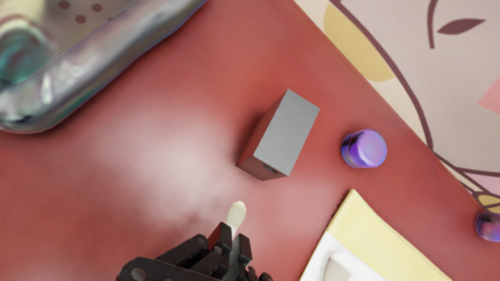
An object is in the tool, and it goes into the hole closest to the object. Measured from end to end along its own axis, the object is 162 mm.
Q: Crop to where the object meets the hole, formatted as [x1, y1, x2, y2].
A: [220, 140, 320, 240]
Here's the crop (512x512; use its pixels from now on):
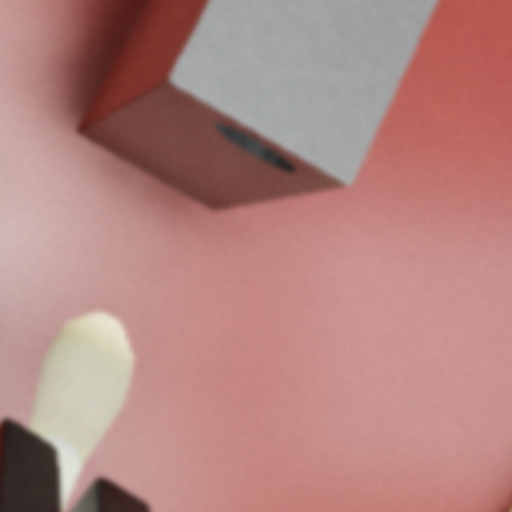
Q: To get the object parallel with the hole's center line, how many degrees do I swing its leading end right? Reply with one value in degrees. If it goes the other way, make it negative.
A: 5
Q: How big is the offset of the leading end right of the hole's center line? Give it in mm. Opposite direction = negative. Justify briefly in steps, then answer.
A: Leading end at (108, 320), hole at (255, 148)
Gap along the axis ≈ 27.0 mm
Pushed straight in, it lands at (204, 131)
Its miss has a component of 53.1 px left
Scale that way ≈ 7.84 px/mm
Offset = 53.1 / 7.84 = 6.8 mm
Final answer: -6.8
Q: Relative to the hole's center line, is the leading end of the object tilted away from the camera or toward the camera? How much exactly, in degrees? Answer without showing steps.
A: Away, 21 degrees
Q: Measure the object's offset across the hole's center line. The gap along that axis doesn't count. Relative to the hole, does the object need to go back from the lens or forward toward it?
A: Forward toward the lens, 4.4 mm.
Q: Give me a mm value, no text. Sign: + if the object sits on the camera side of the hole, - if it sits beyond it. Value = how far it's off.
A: -4.4
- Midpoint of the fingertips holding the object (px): (31, 504)
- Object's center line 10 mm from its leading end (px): (79, 392)
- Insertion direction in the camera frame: [0.45, -0.84, 0.30]
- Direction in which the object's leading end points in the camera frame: [0.33, -0.71, 0.62]
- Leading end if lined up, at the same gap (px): (159, 343)
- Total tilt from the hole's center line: 21 degrees
